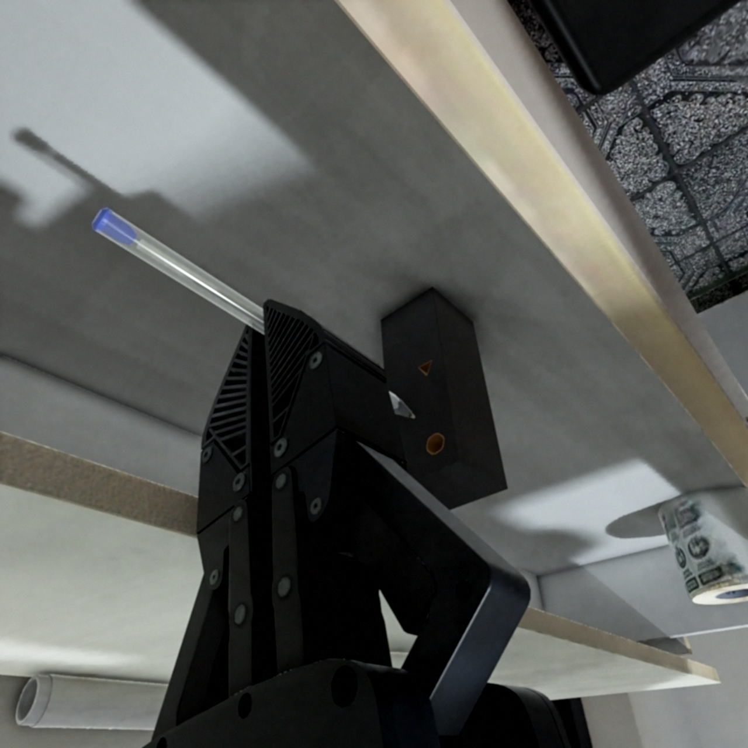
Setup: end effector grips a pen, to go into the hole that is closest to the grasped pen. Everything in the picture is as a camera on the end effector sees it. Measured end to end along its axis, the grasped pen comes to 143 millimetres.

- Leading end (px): [414, 417]
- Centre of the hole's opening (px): [435, 443]
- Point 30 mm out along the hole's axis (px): [392, 418]
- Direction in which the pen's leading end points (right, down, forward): [0.68, 0.45, 0.59]
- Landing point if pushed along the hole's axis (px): [433, 428]
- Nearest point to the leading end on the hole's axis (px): [415, 432]

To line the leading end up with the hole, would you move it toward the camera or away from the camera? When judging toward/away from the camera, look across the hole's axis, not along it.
Toward

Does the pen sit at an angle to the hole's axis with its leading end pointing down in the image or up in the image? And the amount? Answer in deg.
Down, 1°

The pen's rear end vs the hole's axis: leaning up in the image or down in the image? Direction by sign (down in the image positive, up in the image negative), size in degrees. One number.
-1

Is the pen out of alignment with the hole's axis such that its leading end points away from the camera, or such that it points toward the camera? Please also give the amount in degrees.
Toward, 2°

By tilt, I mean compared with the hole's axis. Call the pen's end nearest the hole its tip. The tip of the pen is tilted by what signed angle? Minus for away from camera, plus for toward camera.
+2°
